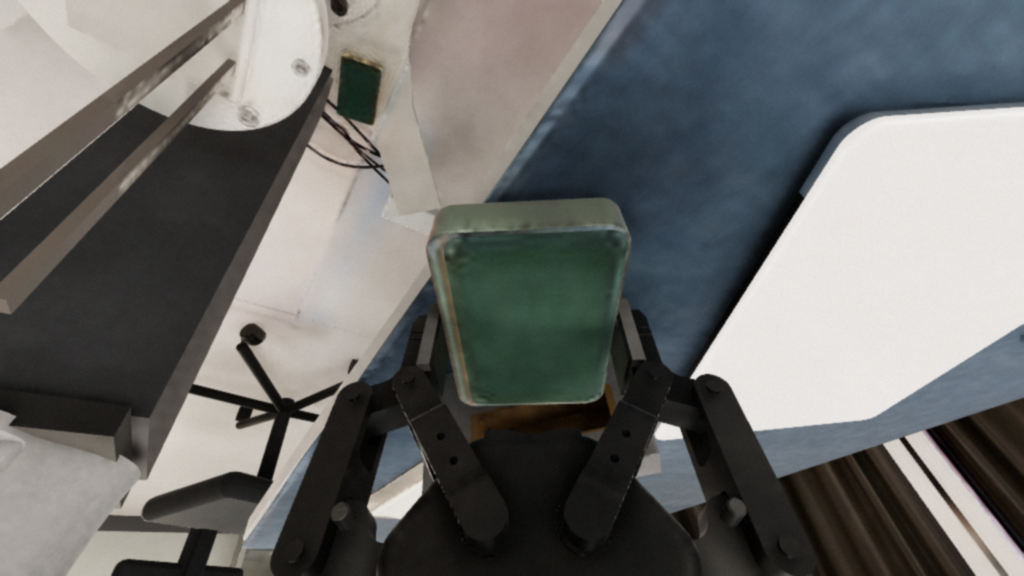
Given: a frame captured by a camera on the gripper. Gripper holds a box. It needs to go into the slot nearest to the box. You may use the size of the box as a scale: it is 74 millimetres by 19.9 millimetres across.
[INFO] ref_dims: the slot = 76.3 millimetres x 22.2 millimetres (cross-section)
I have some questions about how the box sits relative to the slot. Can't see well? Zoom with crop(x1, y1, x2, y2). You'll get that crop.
crop(280, 140, 680, 540)
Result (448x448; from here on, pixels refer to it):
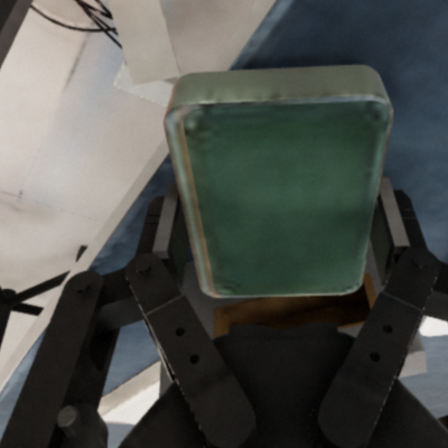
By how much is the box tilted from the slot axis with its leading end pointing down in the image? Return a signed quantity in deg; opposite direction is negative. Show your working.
Leading end at (280, 279)
50 mm back along its center line: (278, 208)
If it were straight, that would be at (247, 226)
The difference has a component of 15.7 px up in the image
At about 2.07 px/mm, that's 15.7 / 2.07 = 7.6 mm
Its back end leans asin(7.6 / 50) = 9° that way, so its leading end points down in the image
So: +9
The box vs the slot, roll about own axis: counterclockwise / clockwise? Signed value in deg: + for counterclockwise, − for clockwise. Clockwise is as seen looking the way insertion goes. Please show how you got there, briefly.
Across its leading end, its midline runs from (213, 281) to (348, 277)
Matched to the slot, that would run from (212, 284) to (347, 273)
So it's rolled about 4° clockwise
So: -4
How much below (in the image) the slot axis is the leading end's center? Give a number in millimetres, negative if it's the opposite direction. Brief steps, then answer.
Leading end at (280, 279), slot at (292, 313)
Gap along the axis ≈ 19.2 mm
Pushed straight in, it lands at (290, 295)
Its miss has a component of 18.7 px up in the image
Scale that way ≈ 1.9 px/mm
Offset = 18.7 / 1.9 = 9.8 mm
So: -9.8
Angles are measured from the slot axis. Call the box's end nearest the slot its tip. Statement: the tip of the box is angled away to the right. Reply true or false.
false
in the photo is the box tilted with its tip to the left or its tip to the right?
left
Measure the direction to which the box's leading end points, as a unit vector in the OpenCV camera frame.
[0.04, 0.75, 0.66]
